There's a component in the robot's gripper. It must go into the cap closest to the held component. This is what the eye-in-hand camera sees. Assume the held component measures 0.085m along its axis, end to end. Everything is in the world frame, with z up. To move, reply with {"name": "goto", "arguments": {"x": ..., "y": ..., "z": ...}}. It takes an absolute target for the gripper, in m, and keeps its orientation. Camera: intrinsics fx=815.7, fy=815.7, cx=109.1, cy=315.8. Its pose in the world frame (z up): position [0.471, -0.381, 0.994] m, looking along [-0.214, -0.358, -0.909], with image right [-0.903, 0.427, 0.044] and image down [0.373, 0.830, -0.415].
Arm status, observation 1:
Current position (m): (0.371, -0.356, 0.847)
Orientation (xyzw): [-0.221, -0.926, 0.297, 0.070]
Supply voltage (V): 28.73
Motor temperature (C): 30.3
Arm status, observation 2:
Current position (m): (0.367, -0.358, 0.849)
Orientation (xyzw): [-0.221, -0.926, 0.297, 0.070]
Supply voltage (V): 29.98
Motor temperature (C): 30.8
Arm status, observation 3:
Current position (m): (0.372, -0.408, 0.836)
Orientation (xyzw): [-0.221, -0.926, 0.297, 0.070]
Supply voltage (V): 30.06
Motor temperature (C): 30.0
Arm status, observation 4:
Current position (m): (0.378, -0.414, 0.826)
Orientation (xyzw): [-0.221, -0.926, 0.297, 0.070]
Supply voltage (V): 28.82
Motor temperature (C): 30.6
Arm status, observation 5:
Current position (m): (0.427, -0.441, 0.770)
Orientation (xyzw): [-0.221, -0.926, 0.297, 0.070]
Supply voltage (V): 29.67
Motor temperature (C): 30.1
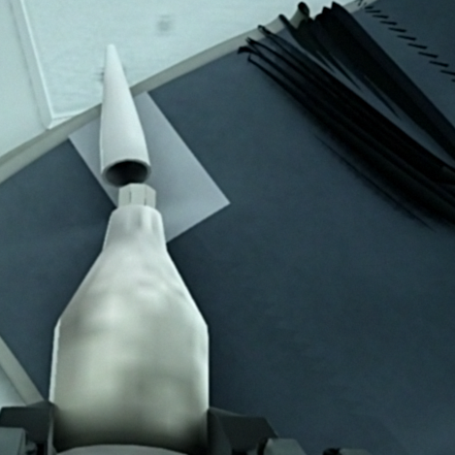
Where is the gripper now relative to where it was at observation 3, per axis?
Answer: (0.055, -0.033, -0.066)
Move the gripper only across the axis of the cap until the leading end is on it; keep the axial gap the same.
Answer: {"name": "goto", "arguments": {"x": 0.429, "y": -0.442, "z": 0.770}}
